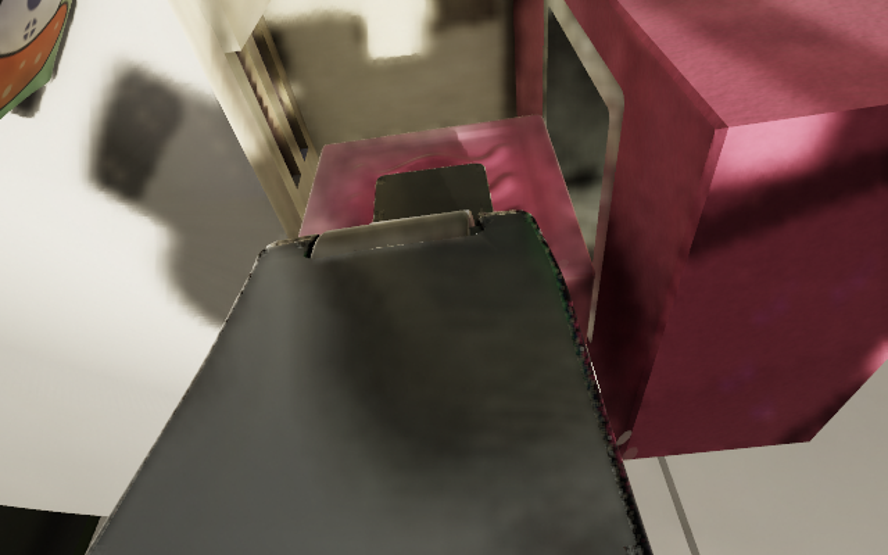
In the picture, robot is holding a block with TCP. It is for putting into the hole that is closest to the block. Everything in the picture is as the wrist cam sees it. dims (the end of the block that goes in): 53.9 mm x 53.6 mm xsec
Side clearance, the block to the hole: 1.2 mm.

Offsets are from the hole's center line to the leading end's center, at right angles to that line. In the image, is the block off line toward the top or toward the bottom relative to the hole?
Toward the bottom

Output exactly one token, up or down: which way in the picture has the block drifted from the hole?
down

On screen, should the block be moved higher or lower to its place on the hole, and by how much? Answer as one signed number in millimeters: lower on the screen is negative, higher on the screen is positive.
+26 mm

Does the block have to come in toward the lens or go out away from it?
out

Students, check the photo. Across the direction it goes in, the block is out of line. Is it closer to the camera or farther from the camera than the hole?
Closer
